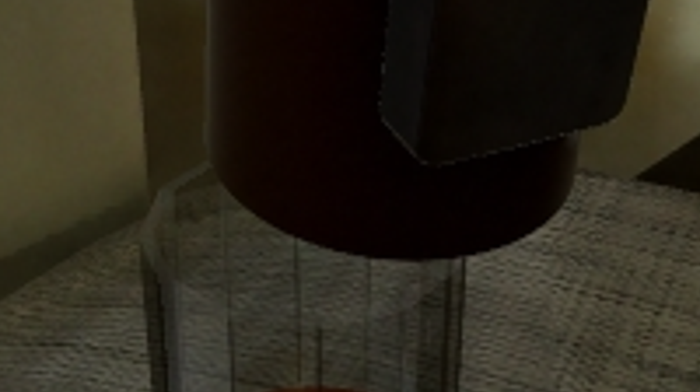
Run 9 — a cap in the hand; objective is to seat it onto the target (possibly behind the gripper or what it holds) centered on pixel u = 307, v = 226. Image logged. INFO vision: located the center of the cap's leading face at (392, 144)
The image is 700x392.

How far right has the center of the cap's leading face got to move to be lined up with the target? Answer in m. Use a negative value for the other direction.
-0.0086
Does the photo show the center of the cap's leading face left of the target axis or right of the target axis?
Right
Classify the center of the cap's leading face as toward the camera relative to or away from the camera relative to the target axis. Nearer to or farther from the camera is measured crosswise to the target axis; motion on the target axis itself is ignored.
Away
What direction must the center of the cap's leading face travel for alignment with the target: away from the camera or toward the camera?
Toward
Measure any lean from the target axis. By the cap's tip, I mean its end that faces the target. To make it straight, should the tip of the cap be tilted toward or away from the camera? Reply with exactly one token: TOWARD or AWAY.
TOWARD
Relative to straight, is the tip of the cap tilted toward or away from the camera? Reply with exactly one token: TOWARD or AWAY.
AWAY
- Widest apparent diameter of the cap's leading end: 371 px
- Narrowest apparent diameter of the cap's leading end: 214 px
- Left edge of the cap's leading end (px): (204, 131)
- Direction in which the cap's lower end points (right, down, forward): [-0.11, 0.79, 0.60]
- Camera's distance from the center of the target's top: 15.5 cm
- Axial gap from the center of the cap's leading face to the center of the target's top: 0.0040 m
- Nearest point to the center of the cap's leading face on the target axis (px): (306, 193)
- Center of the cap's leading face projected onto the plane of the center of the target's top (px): (391, 176)
